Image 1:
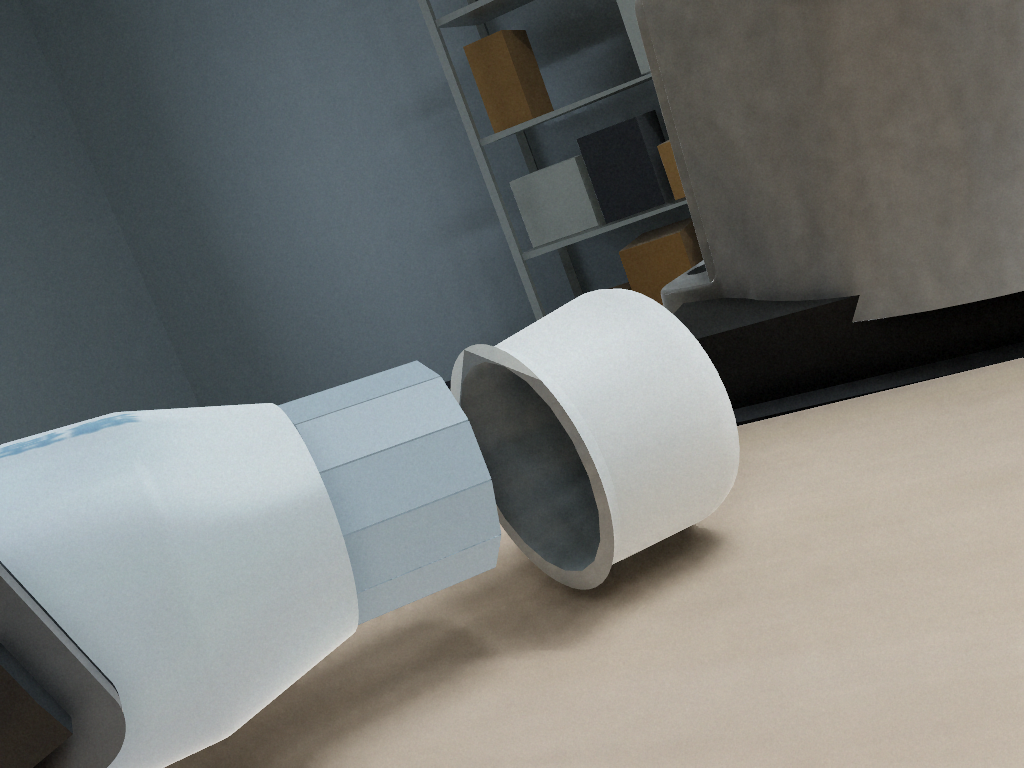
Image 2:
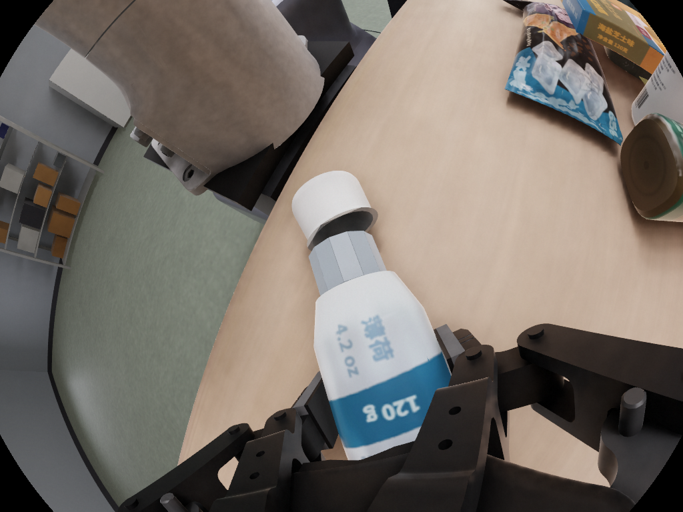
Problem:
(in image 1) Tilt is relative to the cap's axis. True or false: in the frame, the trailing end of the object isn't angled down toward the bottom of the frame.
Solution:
True
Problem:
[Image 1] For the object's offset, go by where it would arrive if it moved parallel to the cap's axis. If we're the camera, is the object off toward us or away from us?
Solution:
away from us
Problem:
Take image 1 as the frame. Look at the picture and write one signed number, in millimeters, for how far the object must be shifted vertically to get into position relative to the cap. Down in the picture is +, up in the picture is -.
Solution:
+5.5 mm
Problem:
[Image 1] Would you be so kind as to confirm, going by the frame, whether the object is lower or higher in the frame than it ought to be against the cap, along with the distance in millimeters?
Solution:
Higher, 5.5 mm
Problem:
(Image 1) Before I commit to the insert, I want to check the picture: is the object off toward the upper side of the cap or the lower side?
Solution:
It's off toward the upper side in the picture.
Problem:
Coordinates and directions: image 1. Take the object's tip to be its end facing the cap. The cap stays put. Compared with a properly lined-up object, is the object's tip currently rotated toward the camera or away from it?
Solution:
The tip is rotated 2.9° toward the camera.
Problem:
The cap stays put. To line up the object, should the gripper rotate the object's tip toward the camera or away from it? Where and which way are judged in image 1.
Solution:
Rotate the tip 2.9° away from the camera.
